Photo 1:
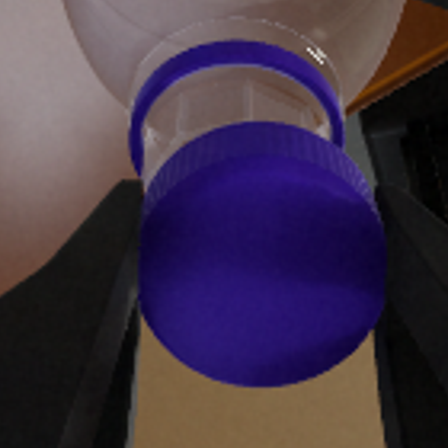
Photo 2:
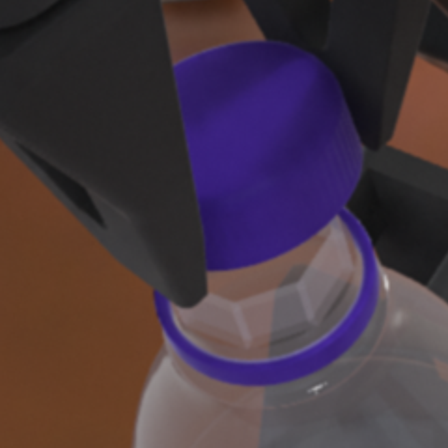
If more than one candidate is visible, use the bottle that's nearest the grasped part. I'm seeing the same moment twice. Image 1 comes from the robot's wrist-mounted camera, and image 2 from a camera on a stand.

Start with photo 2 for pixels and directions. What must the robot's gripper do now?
Swing the grasped part's back end 5 degrees to the right and 11 degrees nearer to the camera, pivoting on its leading end. Shift the grasped part 2.2 mm to the left. Then slide it straight on.

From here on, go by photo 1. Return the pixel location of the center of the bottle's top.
(237, 194)

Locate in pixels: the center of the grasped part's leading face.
(258, 229)

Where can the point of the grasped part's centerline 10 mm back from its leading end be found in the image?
(261, 275)

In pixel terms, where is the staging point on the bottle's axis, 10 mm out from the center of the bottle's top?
(238, 249)

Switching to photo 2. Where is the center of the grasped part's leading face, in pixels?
(249, 185)

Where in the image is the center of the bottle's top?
(246, 231)

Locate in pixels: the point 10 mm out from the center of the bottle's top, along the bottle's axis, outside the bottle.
(229, 181)

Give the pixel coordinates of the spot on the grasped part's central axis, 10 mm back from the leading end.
(221, 126)

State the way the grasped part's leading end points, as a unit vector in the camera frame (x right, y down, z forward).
[0.25, 0.63, 0.73]

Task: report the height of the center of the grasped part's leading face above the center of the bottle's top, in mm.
6.6

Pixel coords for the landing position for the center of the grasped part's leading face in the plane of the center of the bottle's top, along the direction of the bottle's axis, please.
(260, 218)

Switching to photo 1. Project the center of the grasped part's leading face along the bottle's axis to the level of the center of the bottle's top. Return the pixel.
(256, 193)

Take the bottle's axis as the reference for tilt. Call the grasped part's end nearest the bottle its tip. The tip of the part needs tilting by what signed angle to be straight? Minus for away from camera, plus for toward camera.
+12°

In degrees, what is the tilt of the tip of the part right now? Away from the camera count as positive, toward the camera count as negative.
+12°
